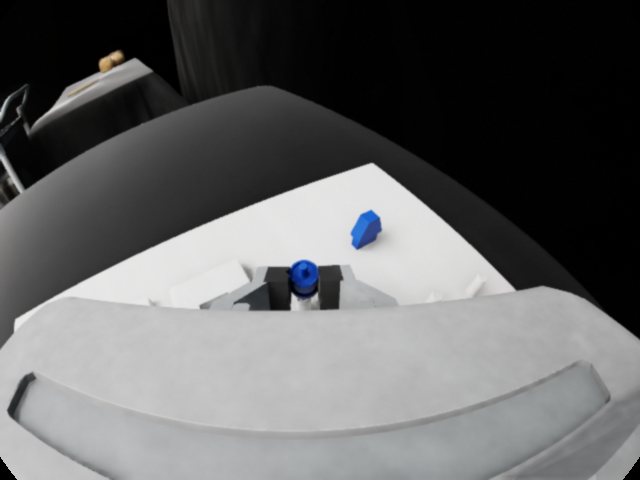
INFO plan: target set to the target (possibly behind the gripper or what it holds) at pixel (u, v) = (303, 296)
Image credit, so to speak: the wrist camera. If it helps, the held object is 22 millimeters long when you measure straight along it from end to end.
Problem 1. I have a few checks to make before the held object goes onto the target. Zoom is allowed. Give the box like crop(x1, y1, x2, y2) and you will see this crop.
crop(250, 240, 350, 340)
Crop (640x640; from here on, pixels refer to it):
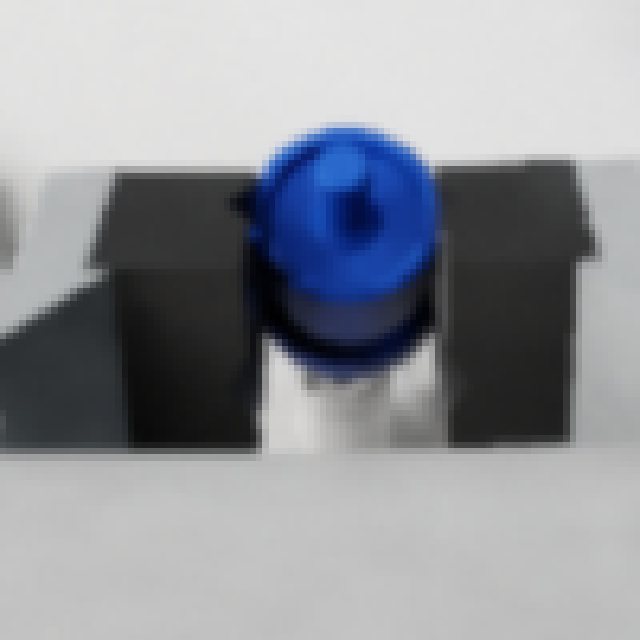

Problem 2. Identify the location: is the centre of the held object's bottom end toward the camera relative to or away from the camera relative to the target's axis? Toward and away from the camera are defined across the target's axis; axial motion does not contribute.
Toward

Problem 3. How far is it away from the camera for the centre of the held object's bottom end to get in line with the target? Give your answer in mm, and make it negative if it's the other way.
2.2

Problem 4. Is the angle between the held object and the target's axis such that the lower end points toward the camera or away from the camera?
Away

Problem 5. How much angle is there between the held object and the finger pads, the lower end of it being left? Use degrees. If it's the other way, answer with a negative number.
0
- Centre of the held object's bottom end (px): [349, 291]
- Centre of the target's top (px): [342, 364]
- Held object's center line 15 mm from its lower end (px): [346, 208]
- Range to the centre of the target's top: 14.4 cm
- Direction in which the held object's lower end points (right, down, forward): [-0.03, 0.53, 0.85]
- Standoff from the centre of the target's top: 15.7 mm
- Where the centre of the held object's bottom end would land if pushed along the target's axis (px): [350, 387]
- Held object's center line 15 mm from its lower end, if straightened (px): [349, 178]
